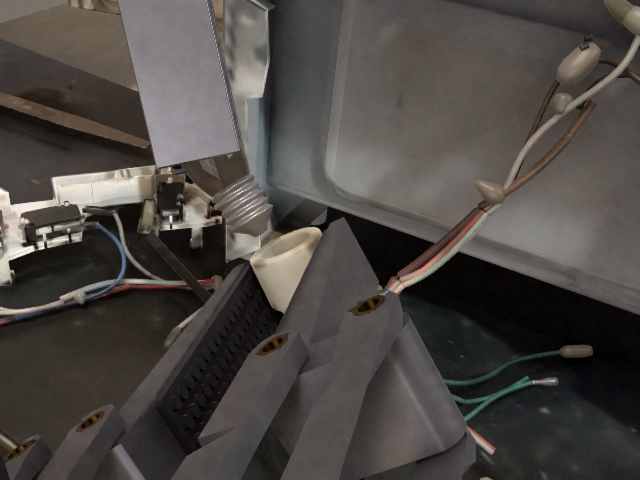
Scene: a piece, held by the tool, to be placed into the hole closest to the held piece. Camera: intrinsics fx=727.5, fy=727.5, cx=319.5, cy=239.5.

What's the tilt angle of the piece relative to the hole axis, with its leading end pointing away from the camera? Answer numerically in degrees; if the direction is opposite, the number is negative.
-12

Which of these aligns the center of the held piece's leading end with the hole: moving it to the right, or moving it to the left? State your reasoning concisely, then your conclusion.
Leading end at [261, 234], hole at [284, 244]
Gap along the axis ≈ 5.1 mm
Pushed straight in, it lands at [269, 250]
Its miss has a component of 15.9 px to the left
Scale that way ≈ 3.59 px/mm
Offset = 15.9 / 3.59 = 4.4 mm
So: right

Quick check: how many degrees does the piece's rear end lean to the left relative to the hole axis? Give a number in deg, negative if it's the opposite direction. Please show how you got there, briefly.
Leading end at [261, 234]
20 mm back along its center line: [223, 172]
If it were straight, that would be at [230, 169]
The difference has a component of 8.8 px to the left
At about 3.68 px/mm, that's 8.8 / 3.68 = 2.4 mm
Its rear end leans asin(2.4 / 20) = 7° that way, so its leading end points to the right
So: 7

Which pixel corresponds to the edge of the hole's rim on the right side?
[309, 232]

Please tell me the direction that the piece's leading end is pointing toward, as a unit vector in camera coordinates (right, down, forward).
[0.53, 0.85, 0.06]

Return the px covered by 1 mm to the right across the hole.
3.6

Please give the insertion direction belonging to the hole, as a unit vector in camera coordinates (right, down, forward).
[0.40, 0.88, 0.27]
